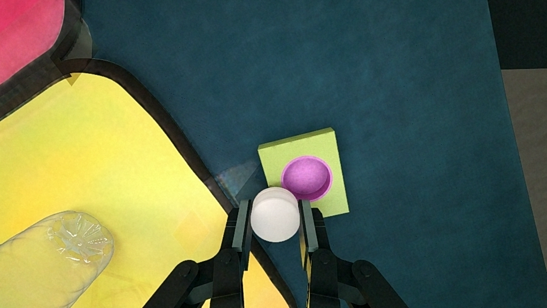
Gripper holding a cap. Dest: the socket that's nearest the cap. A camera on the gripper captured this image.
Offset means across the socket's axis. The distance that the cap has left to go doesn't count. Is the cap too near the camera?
No
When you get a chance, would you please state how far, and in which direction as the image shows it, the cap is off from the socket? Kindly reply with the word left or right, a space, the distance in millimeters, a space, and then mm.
left 24.4 mm
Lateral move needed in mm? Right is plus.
24.4 mm
